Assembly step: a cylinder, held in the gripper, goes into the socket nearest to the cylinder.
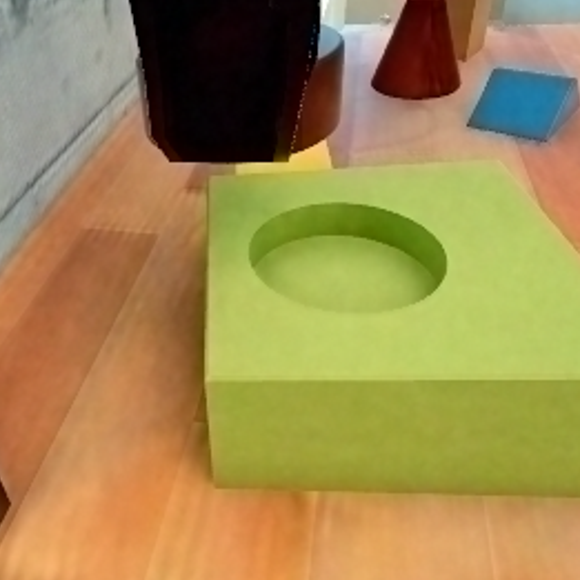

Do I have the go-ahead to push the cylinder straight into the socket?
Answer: No. Shift the cylinder 22.4 mm to the right and 4.3 mm toward the viewer. Then slide it straight in.
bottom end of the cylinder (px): [239, 121]
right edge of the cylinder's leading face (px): [341, 117]
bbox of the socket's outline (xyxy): [248, 203, 447, 313]
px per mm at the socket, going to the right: 4.7
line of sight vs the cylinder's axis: 66°
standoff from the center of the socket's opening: 30.2 mm
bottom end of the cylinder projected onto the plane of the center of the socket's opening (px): [243, 238]
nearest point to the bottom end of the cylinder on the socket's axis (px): [352, 127]
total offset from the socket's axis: 22.9 mm
